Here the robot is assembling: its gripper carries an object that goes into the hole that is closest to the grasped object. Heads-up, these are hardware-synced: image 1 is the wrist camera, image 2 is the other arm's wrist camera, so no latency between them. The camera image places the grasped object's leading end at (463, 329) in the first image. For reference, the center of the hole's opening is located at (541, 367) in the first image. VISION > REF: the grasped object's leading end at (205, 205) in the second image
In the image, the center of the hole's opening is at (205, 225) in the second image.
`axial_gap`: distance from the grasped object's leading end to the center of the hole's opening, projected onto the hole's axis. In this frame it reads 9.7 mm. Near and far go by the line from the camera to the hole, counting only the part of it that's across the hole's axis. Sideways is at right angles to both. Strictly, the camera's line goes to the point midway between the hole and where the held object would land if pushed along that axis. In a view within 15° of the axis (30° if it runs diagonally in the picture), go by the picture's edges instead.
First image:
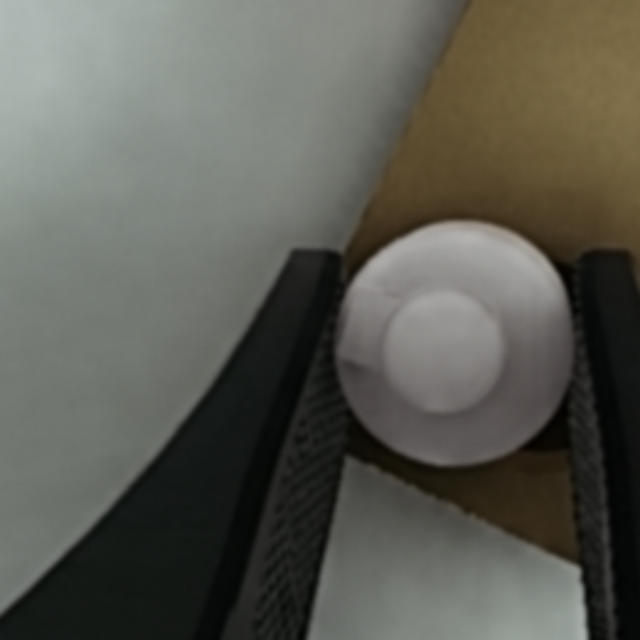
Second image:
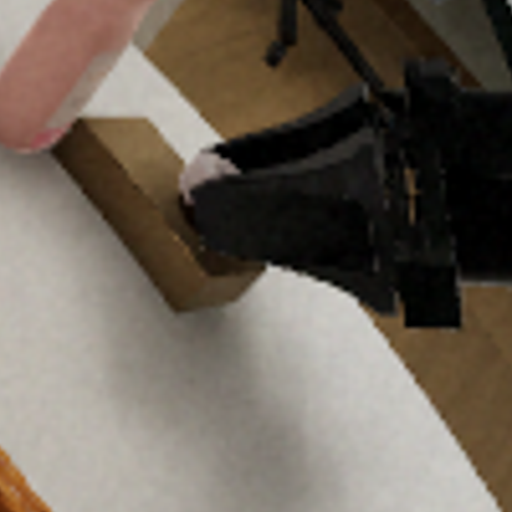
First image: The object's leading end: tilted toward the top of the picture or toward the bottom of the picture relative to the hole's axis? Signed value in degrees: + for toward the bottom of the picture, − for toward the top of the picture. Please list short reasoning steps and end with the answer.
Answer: Leading end at (463, 329)
10 mm back along its center line: (457, 341)
If it were straight, that would be at (456, 343)
The difference has a component of 1.4 px toward the top of the picture
At about 9.19 px/mm, that's 1.4 / 9.19 = 0.2 mm
Its rear end leans asin(0.2 / 10) = 1° that way, so its leading end points toward the bottom of the picture
=> 1
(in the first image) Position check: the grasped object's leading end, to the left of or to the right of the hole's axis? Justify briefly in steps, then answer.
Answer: Leading end at (463, 329), hole at (541, 367)
Gap along the axis ≈ 9.7 mm
Pushed straight in, it lands at (470, 317)
Its miss has a component of 70.9 px to the left
Scale that way ≈ 8.0 px/mm
Offset = 70.9 / 8.0 = 8.9 mm
=> Left
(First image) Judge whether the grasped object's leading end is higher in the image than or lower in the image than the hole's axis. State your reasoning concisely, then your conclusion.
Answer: Leading end at (463, 329), hole at (541, 367)
Gap along the axis ≈ 9.7 mm
Pushed straight in, it lands at (470, 317)
Its miss has a component of 50.3 px toward the top of the picture
Scale that way ≈ 7.97 px/mm
Offset = 50.3 / 7.97 = 6.3 mm
=> Higher
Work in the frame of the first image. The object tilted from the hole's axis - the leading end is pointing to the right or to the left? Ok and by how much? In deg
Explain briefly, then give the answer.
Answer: Leading end at (463, 329)
10 mm back along its center line: (457, 341)
If it were straight, that would be at (456, 343)
The difference has a component of 0.7 px to the right
At about 9.24 px/mm, that's 0.7 / 9.24 = 0.1 mm
Its rear end leans asin(0.1 / 10) = 1° that way, so its leading end points to the left
=> Left, 1°
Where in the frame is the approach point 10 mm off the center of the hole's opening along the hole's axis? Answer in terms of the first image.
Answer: (539, 383)
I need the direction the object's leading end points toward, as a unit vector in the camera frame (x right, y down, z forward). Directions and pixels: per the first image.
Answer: [-0.03, 0.00, 1.00]
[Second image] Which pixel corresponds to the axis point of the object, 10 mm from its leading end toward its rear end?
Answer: (221, 187)
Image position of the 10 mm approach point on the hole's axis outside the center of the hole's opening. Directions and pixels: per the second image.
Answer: (221, 207)
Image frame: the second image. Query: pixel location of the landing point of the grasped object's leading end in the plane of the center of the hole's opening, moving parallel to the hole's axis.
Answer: (189, 222)
